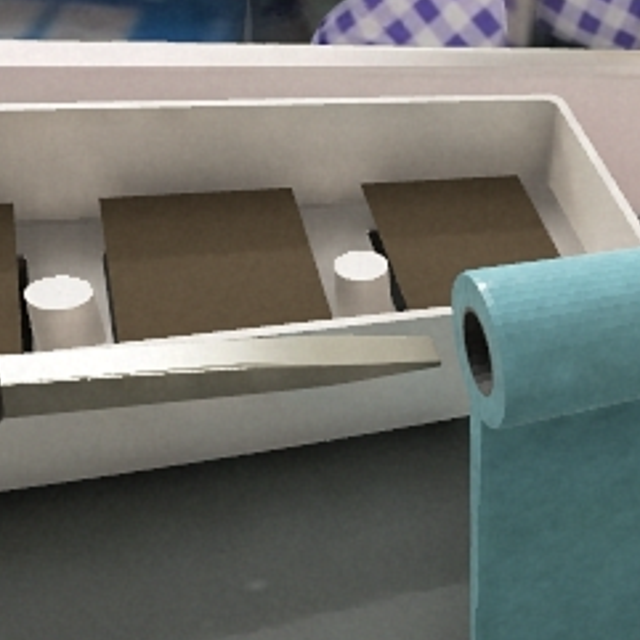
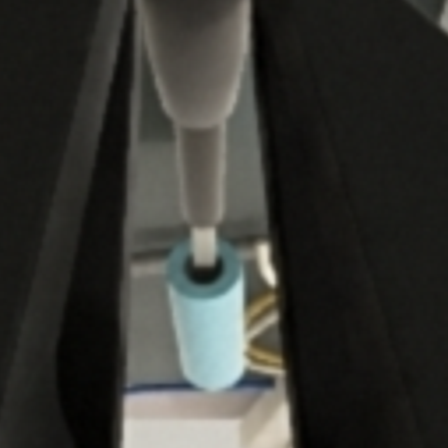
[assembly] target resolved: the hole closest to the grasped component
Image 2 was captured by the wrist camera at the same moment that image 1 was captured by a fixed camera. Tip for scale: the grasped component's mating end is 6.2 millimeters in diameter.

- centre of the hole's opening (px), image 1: [477, 351]
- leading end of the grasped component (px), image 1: [436, 351]
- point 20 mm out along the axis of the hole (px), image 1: [202, 400]
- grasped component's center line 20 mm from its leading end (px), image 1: [144, 375]
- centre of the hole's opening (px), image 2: [203, 267]
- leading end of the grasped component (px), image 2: [204, 263]
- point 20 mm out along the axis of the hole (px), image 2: [199, 223]
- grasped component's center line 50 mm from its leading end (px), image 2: [201, 163]
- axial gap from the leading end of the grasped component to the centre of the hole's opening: 3.2 mm
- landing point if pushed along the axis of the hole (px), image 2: [205, 270]
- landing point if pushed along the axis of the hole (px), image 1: [476, 344]
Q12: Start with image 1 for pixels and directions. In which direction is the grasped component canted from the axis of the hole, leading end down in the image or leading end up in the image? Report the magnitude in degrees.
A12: down, 5°
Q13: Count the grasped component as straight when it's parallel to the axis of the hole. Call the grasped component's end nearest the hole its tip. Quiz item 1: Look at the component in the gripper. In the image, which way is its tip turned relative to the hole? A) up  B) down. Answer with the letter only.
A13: B
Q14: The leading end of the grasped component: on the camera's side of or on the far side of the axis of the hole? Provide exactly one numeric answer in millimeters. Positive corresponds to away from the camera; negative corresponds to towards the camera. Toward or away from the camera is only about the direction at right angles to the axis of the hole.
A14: -0.2
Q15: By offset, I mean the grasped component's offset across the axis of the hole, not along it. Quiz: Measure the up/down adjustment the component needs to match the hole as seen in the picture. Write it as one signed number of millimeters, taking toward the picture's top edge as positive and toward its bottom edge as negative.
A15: -0.6 mm
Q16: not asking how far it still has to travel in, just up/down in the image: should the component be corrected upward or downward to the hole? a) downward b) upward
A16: a
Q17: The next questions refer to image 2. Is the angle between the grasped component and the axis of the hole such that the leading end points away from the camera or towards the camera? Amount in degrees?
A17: away, 6°
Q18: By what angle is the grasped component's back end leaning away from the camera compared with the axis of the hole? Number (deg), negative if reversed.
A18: -6
